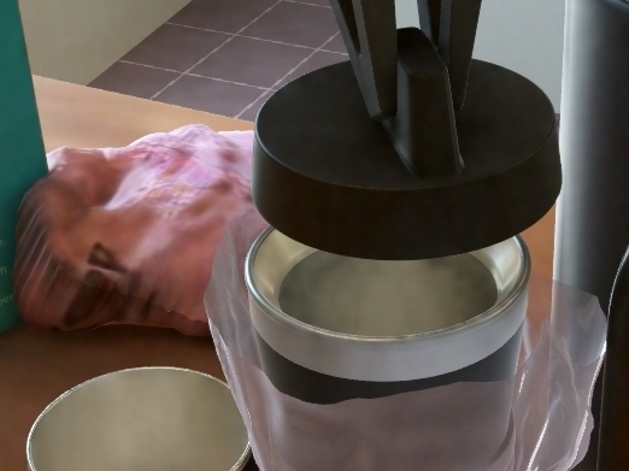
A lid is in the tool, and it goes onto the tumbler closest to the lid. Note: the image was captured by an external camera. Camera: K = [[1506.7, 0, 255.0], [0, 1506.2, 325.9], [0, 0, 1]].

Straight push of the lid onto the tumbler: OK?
Not yet. Shift the lid 5 mm to the left and 8 mm toward the viewer. Then guide it straight on.
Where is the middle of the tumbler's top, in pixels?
x=386, y=258
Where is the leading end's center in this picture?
x=404, y=179
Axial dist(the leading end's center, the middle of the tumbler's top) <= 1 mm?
no
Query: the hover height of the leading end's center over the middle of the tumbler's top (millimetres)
17 mm
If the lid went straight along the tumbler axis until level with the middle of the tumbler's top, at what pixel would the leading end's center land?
x=406, y=240
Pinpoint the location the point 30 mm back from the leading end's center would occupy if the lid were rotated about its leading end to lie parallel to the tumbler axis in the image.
x=402, y=65
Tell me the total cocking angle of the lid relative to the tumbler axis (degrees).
0 degrees
